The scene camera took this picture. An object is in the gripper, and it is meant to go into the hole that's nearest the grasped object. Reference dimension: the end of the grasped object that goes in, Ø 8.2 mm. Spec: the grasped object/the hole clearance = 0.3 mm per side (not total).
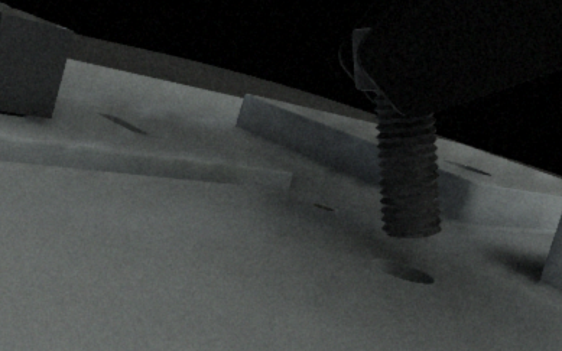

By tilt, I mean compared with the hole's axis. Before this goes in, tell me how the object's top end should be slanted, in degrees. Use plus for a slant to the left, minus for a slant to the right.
-20°

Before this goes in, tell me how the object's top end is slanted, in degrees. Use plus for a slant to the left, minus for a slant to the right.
+20°

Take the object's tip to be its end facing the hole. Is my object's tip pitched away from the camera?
Yes.
